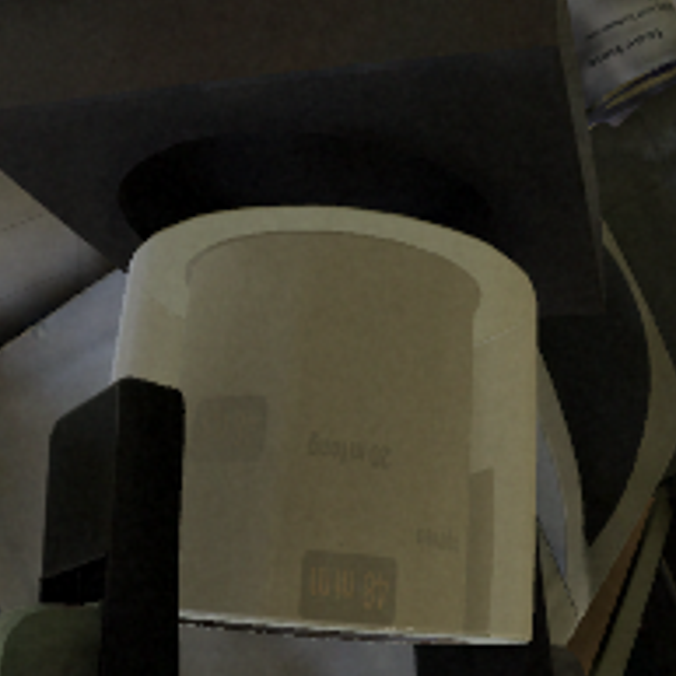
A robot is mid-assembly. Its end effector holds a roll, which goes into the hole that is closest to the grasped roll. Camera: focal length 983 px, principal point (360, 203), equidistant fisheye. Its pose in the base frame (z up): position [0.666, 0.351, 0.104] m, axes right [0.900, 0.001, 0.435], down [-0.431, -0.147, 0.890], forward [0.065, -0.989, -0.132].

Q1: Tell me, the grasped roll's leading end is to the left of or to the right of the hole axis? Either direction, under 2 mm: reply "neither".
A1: Right

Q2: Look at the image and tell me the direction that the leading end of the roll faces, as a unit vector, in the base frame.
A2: [0.47, -0.31, -0.83]

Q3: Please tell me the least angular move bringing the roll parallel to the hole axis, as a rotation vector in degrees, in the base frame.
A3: [0, 0, 0]

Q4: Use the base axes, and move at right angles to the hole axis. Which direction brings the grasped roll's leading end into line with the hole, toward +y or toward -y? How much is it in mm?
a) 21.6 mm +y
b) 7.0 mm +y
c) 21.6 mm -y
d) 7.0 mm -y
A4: d

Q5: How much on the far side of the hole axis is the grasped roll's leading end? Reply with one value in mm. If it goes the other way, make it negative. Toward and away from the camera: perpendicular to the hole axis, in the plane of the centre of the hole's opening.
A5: -7.6

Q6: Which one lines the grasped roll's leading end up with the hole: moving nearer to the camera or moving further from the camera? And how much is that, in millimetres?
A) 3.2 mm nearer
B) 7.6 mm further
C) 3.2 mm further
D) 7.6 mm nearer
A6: B

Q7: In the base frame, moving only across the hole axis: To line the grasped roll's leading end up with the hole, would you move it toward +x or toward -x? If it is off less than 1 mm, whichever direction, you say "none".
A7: -x

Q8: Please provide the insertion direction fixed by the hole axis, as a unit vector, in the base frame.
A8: [0.48, -0.30, -0.82]

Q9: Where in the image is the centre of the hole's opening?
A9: (307, 228)

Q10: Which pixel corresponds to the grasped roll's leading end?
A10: (332, 293)

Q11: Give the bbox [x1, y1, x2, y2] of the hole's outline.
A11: [119, 131, 499, 296]

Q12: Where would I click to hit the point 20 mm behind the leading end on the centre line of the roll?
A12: (321, 429)

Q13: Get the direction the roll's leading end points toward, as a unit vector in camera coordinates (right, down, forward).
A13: [0.06, -0.89, 0.45]

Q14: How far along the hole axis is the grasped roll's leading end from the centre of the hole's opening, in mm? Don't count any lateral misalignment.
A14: 13.4 mm

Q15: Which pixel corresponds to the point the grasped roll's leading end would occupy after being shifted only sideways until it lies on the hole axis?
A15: (299, 308)

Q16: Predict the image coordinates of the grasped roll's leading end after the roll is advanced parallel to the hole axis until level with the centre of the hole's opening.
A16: (340, 210)
